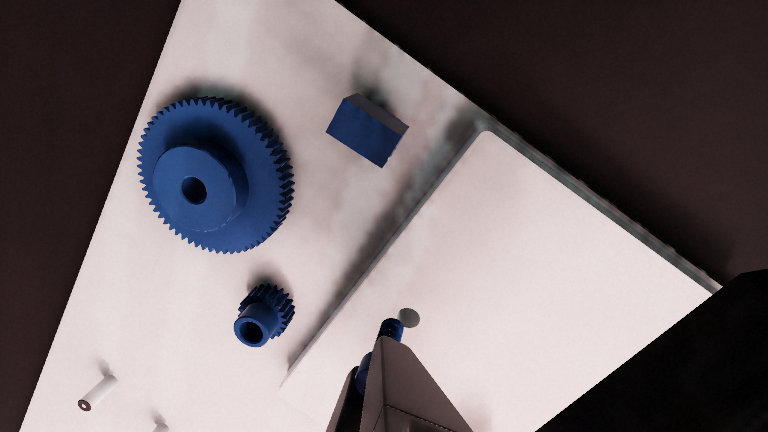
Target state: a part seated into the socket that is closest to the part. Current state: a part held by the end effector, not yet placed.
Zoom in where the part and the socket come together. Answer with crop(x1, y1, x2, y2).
crop(350, 250, 450, 350)
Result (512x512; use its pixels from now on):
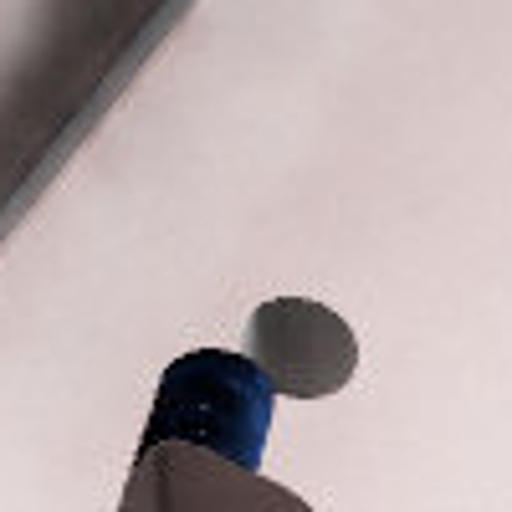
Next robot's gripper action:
Shift the part 4.7 mm to the right and 6.6 mm further from the camera. Then push it straight in.
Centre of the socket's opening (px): (298, 349)
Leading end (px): (217, 394)
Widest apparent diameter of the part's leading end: 119 px
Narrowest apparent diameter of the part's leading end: 96 px
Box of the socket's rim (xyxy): [239, 299, 357, 398]
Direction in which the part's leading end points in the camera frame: [0.19, -0.37, 0.91]
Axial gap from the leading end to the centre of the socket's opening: 16.7 mm
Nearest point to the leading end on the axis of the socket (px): (263, 489)
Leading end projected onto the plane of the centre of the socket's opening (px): (257, 260)
